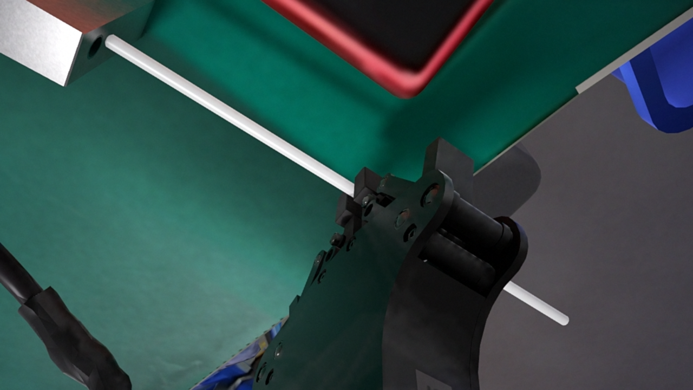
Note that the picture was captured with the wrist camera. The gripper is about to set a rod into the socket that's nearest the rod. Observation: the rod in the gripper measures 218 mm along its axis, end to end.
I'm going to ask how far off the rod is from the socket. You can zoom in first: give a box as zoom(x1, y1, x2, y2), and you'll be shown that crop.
zoom(80, 0, 190, 110)
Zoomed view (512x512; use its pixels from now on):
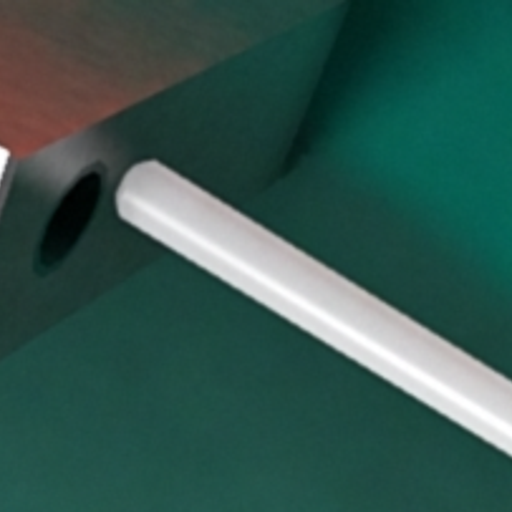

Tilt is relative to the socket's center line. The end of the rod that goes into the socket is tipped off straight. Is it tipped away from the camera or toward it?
away

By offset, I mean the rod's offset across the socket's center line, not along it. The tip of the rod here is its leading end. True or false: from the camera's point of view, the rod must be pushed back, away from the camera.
False

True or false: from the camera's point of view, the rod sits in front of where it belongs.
False

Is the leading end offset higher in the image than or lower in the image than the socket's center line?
higher

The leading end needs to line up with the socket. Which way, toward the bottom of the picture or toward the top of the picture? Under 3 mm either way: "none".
down

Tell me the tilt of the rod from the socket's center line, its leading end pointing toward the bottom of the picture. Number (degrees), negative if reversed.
-1

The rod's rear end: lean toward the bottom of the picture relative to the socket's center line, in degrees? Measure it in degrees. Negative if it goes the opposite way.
1

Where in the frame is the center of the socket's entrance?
(70, 219)

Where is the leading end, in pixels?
(130, 184)

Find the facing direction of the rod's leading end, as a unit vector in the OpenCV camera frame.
[-0.82, -0.50, -0.27]

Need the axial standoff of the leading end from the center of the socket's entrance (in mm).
1 mm

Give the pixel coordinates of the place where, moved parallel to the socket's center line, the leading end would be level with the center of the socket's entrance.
(113, 174)
